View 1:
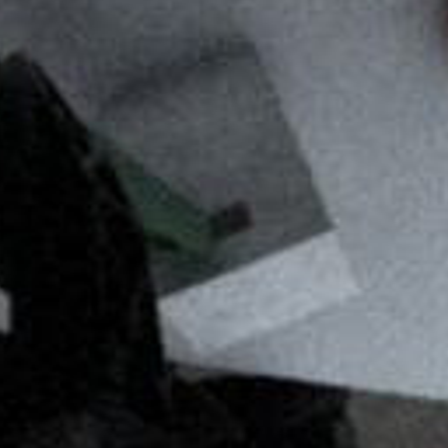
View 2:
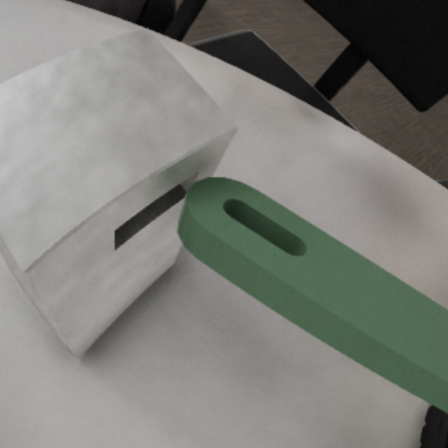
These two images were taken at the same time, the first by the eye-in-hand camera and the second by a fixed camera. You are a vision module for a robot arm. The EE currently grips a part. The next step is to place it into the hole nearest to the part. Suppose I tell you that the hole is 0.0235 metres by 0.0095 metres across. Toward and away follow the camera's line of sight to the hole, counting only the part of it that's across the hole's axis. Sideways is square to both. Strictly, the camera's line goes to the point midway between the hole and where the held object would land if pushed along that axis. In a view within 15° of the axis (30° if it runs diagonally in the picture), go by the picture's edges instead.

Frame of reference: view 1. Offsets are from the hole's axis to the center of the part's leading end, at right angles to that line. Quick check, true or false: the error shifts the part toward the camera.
True

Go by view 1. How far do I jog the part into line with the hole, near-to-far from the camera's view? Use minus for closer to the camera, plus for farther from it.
+2 mm

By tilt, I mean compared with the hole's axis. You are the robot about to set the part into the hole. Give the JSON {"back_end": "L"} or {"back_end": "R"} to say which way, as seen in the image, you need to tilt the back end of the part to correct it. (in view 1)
{"back_end": "R"}

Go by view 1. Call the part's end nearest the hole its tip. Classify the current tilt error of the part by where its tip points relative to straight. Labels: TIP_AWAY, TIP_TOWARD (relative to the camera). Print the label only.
TIP_AWAY

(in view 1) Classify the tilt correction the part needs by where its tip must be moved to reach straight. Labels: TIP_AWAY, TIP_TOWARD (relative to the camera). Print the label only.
TIP_TOWARD

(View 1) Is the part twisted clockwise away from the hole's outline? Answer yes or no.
Yes

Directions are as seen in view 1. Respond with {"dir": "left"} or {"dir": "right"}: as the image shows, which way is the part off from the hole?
{"dir": "left"}
